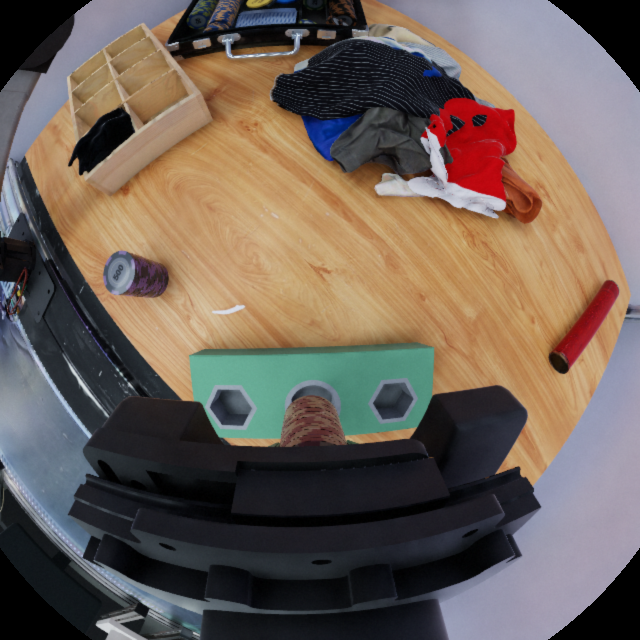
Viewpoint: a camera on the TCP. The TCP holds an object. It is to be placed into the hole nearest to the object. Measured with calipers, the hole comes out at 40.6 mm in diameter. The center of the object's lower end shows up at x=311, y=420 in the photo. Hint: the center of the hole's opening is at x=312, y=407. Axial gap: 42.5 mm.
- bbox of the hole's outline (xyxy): [290, 385, 335, 427]
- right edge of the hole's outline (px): x=335, y=404
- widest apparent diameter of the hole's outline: 46 px
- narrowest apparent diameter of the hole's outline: 42 px
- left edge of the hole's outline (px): x=289, y=409
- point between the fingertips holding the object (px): x=311, y=447
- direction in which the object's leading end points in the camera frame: [-0.06, -0.06, 1.00]
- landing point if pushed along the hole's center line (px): x=309, y=401
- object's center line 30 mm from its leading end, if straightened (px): x=313, y=438
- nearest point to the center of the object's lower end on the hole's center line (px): x=315, y=427
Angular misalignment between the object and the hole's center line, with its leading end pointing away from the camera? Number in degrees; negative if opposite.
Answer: -1
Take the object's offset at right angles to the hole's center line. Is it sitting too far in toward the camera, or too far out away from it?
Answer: Too far in toward the camera
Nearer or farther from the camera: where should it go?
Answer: farther
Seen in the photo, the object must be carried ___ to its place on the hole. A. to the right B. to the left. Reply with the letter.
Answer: A
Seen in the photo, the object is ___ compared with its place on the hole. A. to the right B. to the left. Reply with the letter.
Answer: B
